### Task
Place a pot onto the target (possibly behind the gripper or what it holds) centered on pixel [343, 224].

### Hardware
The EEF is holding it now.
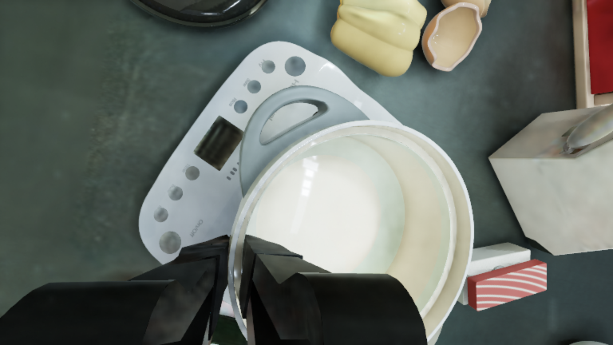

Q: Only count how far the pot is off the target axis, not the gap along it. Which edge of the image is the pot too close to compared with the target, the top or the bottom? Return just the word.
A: top

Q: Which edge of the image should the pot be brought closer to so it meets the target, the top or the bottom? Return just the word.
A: bottom

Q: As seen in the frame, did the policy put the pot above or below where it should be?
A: Above

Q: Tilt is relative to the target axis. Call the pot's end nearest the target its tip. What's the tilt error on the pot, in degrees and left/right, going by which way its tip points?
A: 3° left

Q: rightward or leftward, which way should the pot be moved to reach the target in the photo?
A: rightward

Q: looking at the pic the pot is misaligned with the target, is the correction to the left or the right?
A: to the right

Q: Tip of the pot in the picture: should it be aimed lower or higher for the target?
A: lower

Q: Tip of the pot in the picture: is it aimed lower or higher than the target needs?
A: higher
